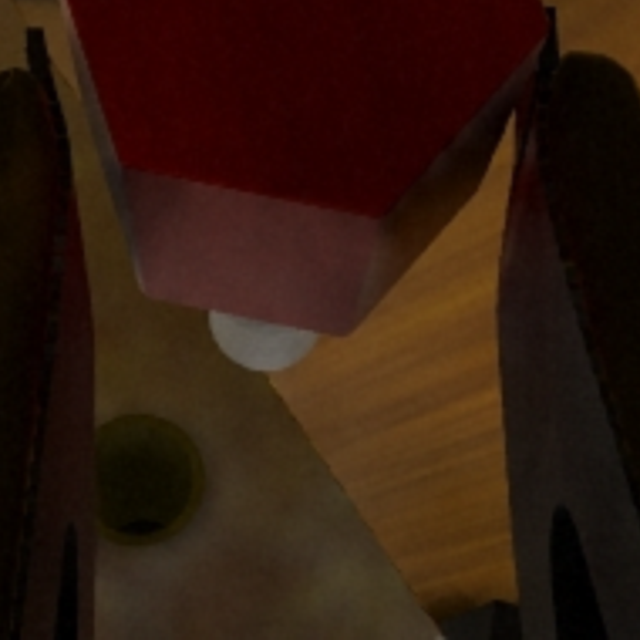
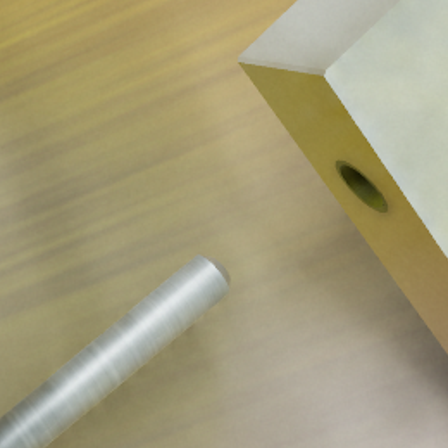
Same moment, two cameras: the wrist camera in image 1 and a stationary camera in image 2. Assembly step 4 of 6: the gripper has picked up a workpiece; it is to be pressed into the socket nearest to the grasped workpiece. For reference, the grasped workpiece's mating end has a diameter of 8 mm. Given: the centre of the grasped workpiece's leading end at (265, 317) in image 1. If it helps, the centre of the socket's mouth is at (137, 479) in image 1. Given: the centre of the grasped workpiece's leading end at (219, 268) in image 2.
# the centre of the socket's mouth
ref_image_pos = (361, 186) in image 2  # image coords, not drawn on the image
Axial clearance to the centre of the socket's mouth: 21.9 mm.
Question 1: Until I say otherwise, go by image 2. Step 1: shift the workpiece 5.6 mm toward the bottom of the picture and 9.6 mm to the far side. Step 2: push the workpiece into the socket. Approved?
Not yet. That move goes the wrong way. Swing the workpiece's rear end 3° toward the bottom of the picture and 8° to the far side, pivoting on its leading end. Move the workpiece 5.6 mm toward the bottom of the picture and 9.6 mm to the near side. Then push it straight in.
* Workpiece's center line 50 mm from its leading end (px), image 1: (281, 146)
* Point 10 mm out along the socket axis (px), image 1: (135, 444)
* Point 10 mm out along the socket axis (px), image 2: (311, 233)
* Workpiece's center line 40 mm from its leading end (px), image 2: (25, 429)
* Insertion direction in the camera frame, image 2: [0.73, -0.68, -0.05]
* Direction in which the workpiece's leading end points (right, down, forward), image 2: [0.77, -0.63, 0.08]
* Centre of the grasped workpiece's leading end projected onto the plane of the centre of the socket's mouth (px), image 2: (322, 173)
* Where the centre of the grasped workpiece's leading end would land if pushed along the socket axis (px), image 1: (257, 406)
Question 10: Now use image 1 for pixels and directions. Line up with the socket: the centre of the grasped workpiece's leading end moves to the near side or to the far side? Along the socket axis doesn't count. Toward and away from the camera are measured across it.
Near side
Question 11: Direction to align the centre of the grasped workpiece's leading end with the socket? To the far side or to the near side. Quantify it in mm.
Near side, 6.0 mm
